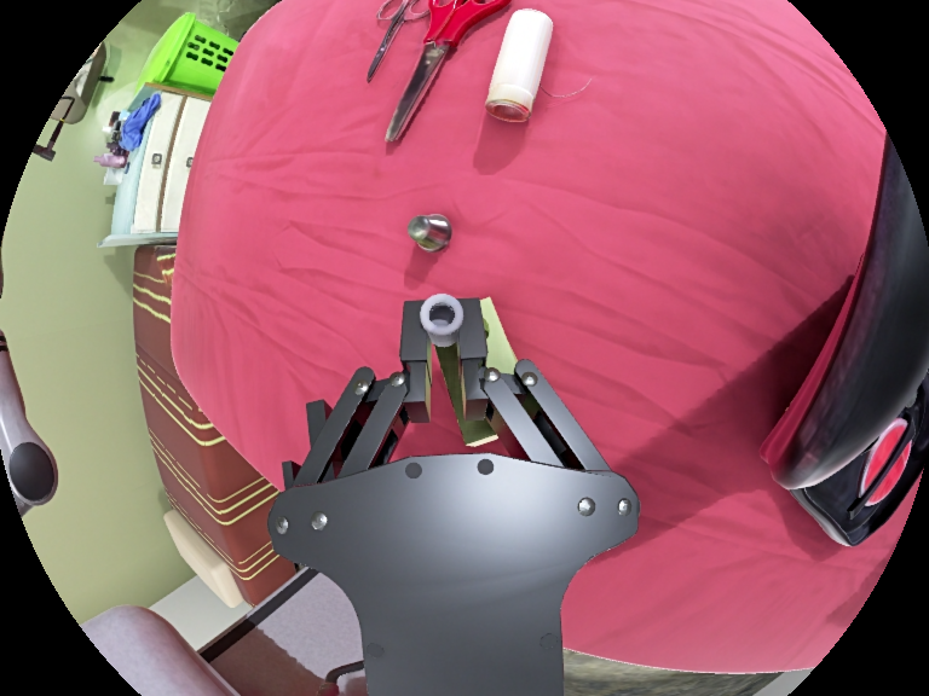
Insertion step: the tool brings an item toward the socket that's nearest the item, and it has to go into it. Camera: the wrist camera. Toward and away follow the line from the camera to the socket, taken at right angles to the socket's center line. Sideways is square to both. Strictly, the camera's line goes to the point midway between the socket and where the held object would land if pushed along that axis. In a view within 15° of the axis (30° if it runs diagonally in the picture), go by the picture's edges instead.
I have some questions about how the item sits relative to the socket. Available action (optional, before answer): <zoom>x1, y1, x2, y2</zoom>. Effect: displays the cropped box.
<zoom>370, 250, 510, 390</zoom>
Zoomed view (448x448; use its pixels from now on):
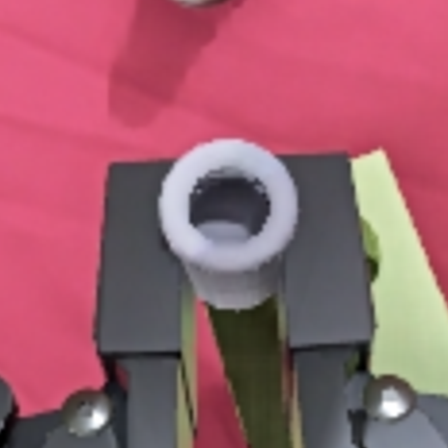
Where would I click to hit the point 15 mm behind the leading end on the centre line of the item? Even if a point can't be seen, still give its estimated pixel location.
(230, 227)
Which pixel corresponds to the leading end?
(233, 255)
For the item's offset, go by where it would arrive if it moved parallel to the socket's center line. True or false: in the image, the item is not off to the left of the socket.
False
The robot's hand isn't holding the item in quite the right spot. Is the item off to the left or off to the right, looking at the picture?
It's off to the left.
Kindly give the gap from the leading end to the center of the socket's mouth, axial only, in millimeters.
4.8
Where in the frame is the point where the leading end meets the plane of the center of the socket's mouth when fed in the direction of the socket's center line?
(243, 270)
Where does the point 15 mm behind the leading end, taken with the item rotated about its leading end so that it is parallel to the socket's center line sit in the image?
(200, 200)
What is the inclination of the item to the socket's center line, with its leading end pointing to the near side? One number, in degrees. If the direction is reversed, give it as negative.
-15
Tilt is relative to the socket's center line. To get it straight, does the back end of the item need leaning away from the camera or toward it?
Away from the camera
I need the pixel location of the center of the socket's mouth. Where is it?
(322, 257)
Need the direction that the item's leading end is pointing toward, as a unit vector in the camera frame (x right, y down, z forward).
[-0.04, 0.13, 0.99]
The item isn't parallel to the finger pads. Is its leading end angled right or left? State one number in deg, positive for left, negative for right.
0
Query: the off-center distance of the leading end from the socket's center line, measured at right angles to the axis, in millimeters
9.3
